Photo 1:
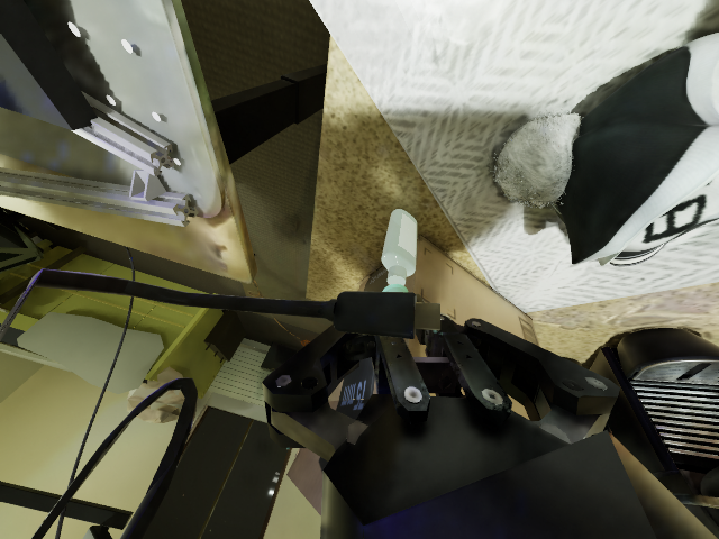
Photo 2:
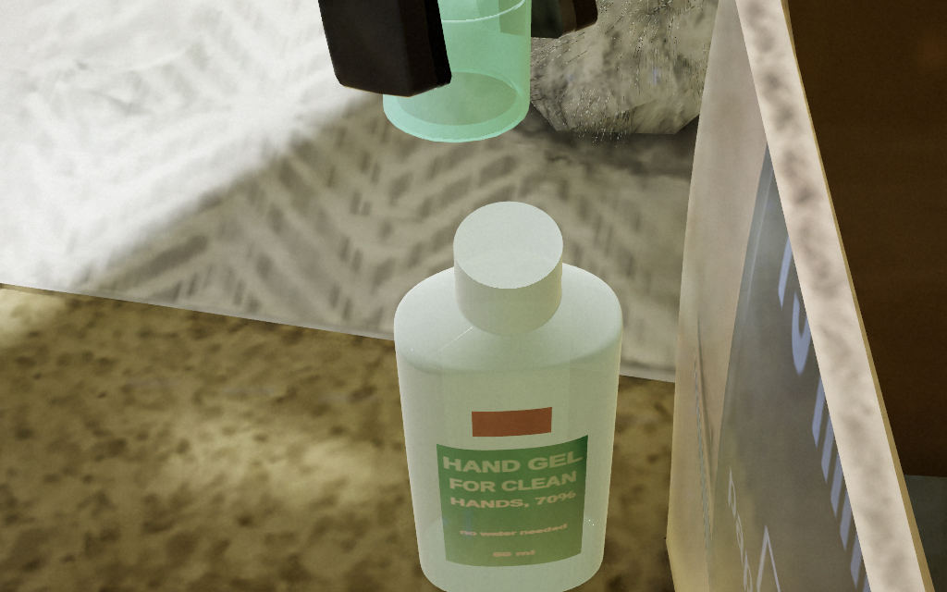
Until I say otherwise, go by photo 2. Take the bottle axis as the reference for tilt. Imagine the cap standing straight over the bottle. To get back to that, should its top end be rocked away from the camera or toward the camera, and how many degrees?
Toward the camera, 19 degrees.

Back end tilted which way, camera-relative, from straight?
Away from the camera.

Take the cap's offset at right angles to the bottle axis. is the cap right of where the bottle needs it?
no

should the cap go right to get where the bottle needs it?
yes

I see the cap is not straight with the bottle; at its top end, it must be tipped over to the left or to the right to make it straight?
It must be tipped to the left.

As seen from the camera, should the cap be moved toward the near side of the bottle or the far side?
near

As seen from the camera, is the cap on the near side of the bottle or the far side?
far

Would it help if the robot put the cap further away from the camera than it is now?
No
